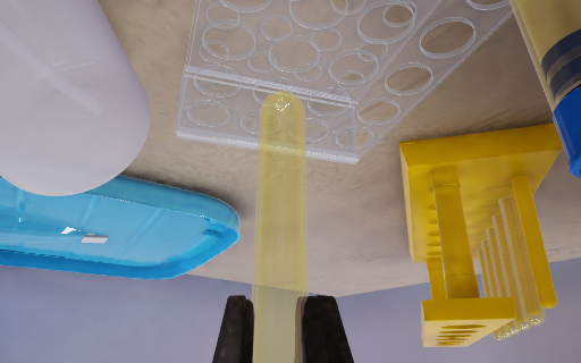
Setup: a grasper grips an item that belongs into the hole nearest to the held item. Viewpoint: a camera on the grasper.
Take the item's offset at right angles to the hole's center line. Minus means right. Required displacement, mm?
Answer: -3 mm

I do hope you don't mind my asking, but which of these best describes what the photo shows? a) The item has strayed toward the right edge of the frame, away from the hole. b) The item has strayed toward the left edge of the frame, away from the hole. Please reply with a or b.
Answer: b

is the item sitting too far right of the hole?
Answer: no

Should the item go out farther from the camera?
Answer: Yes
